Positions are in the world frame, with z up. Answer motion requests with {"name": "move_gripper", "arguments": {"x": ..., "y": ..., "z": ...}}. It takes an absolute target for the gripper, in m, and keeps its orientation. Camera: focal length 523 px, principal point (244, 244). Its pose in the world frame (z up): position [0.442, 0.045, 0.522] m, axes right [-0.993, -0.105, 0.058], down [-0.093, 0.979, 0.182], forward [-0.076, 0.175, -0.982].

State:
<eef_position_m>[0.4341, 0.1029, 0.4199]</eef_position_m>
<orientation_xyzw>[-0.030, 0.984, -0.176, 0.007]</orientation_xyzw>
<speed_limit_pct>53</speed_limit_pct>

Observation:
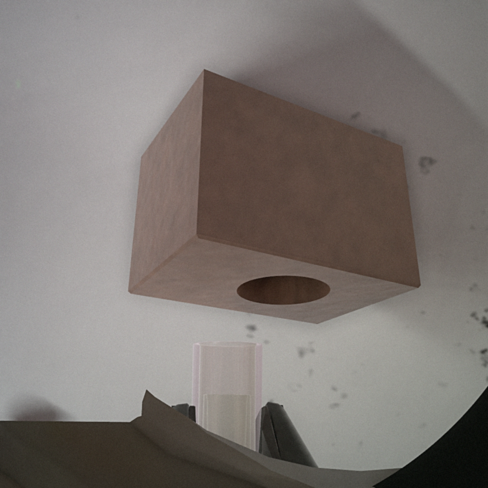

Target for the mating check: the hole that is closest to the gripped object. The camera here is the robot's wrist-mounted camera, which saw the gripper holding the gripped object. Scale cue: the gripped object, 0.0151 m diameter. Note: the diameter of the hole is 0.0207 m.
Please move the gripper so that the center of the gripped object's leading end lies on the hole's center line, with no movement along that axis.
{"name": "move_gripper", "arguments": {"x": 0.4222, "y": 0.1005, "z": 0.4224}}
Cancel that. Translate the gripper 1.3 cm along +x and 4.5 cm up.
{"name": "move_gripper", "arguments": {"x": 0.4471, "y": 0.1029, "z": 0.4649}}
